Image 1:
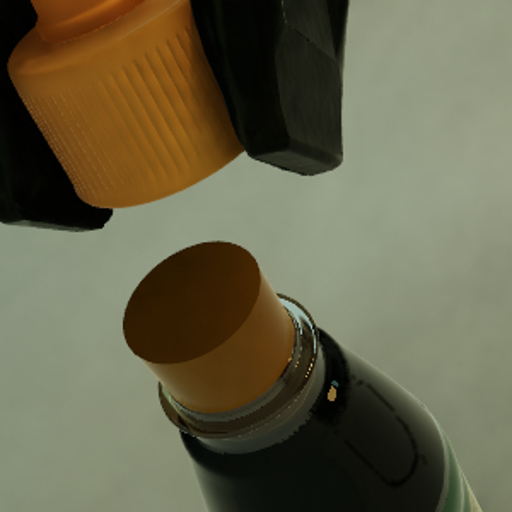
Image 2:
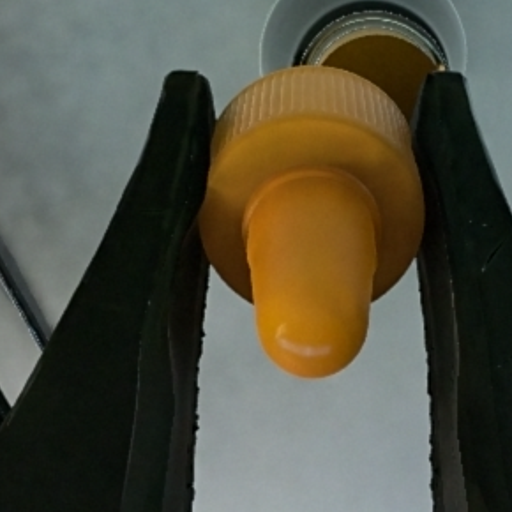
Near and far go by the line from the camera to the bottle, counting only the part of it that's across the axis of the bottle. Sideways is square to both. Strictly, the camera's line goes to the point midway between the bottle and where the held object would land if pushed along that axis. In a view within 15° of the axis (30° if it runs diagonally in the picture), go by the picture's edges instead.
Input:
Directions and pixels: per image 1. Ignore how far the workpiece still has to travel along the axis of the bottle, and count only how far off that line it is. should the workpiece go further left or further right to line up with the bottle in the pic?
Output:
further left
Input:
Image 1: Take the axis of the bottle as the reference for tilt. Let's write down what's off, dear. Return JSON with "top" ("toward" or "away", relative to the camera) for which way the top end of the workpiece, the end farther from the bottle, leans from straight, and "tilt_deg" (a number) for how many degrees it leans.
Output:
{"top": "away", "tilt_deg": 9.2}
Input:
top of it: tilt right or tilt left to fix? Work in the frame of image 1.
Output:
left
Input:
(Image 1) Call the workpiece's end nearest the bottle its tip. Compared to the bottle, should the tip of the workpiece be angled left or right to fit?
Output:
Right.
